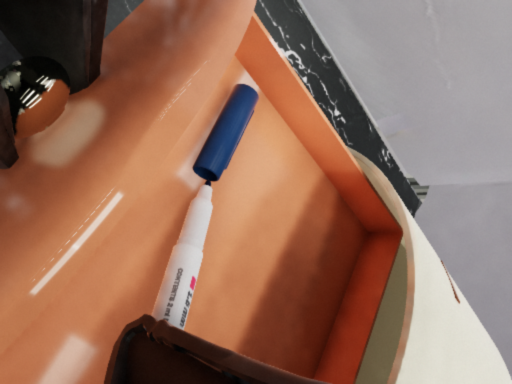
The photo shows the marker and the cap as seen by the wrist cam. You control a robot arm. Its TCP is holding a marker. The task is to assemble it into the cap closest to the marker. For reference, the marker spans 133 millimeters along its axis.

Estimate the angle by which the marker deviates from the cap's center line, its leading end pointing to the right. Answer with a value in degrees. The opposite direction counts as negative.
-7
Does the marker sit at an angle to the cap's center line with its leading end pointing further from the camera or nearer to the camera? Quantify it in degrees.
21 degrees further
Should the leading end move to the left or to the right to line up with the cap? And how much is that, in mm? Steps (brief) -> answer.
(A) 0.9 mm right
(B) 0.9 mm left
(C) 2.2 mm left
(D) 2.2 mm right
Leading end at [208, 180], cap at [205, 173]
Gap along the axis ≈ 2.6 mm
Pushed straight in, it lands at [211, 174]
Its miss has a component of 6.0 px to the right
Scale that way ≈ 2.7 px/mm
Offset = 6.0 / 2.7 = 2.2 mm
So: C
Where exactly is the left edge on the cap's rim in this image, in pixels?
[193, 168]
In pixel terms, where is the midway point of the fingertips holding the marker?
[190, 326]
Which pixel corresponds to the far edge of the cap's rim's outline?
[203, 178]
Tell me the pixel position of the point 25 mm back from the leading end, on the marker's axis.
[193, 233]
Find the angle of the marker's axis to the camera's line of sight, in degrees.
47
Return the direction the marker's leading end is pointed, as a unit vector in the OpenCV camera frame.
[0.13, -0.72, 0.68]
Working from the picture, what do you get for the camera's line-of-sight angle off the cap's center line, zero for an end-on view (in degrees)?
67
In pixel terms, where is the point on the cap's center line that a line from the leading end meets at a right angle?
[202, 179]
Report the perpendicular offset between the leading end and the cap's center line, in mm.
3.0
